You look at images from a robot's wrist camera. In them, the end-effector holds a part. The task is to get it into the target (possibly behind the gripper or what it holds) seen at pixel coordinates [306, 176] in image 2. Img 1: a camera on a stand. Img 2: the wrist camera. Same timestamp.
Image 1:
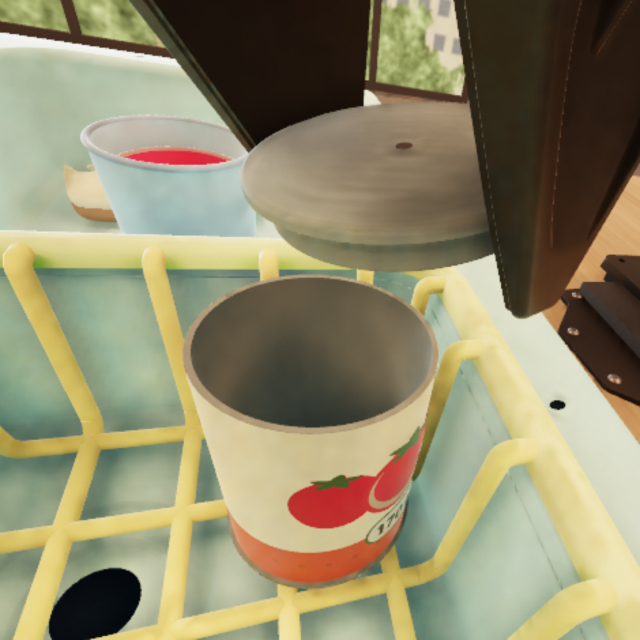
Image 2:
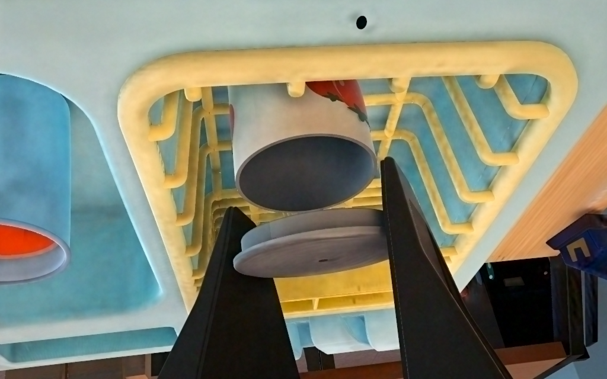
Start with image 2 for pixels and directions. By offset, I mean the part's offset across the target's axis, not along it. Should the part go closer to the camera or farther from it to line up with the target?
Farther
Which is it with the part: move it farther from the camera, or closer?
Move it farther from the camera, 14 mm.
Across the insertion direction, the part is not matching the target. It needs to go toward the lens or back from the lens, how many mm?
Back from the lens, 14 mm.
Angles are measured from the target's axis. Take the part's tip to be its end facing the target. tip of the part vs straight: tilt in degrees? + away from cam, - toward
-13°
